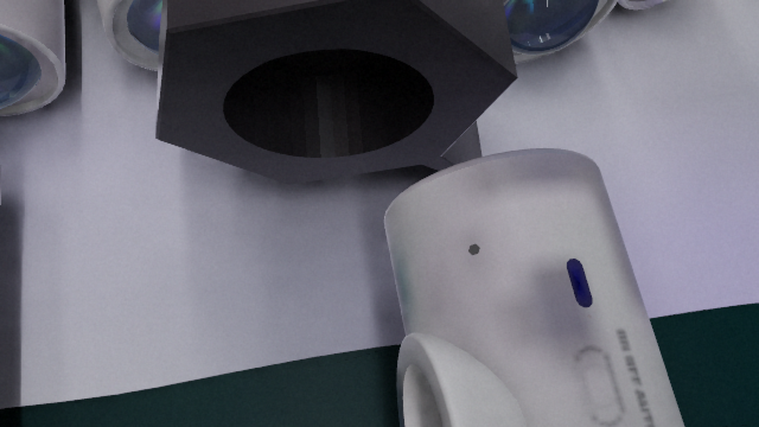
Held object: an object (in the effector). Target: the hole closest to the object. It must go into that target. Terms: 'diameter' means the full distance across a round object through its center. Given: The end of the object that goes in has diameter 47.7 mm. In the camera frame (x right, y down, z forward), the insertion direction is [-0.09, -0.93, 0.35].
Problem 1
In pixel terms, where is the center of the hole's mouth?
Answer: (330, 111)
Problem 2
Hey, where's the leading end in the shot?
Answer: (488, 196)
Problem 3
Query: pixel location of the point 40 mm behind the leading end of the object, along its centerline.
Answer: (535, 379)
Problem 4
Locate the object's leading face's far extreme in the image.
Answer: (482, 230)
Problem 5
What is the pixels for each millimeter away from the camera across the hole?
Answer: 2.2
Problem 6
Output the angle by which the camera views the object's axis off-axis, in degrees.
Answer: 70.0°
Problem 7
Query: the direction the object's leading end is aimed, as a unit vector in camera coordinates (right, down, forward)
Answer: [-0.17, -0.92, 0.35]
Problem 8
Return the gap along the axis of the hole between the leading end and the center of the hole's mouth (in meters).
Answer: 0.0248 m
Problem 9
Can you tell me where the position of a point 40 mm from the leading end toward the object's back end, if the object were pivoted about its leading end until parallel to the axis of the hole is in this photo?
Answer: (518, 381)
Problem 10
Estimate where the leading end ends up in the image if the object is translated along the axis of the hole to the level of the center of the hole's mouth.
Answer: (472, 99)
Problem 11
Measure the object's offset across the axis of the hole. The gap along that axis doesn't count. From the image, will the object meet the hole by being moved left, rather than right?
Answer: Yes
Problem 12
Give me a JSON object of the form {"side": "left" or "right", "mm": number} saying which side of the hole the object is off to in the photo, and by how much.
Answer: {"side": "right", "mm": 33.5}
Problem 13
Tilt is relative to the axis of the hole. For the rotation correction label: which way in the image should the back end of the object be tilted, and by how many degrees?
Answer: Left, 4.9°
